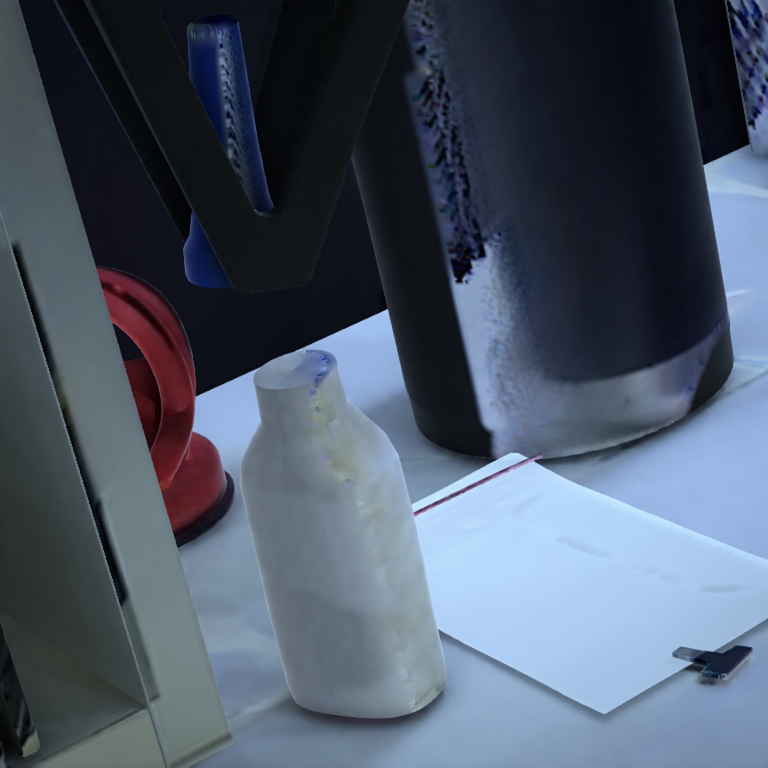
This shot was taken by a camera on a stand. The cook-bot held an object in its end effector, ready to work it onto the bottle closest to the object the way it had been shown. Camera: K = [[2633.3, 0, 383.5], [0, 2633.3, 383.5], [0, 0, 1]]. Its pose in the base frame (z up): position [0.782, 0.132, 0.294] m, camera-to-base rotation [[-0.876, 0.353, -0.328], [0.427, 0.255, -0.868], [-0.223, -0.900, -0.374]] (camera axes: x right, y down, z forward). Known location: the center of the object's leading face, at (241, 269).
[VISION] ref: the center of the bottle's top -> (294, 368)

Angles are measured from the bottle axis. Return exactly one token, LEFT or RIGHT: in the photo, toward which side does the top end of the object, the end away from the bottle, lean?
RIGHT
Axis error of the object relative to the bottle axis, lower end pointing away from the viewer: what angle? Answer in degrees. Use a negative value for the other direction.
-1
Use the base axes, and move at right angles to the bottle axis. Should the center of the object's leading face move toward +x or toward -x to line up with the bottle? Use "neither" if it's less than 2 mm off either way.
-x
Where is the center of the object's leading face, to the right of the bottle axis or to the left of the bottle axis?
Left
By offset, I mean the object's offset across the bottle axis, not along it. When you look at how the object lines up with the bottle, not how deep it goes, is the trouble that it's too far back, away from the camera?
Yes
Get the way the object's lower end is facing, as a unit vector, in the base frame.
[0.10, -0.01, -0.99]
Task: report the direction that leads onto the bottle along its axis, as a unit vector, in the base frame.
[0.00, 0.00, -1.00]
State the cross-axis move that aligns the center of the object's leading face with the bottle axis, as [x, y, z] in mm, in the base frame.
[-3.8, 4.8, 0.0]
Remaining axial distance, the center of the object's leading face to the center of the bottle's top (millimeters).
21.5 mm
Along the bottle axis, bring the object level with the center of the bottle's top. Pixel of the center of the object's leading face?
(268, 369)
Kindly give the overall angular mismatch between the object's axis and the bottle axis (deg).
6°
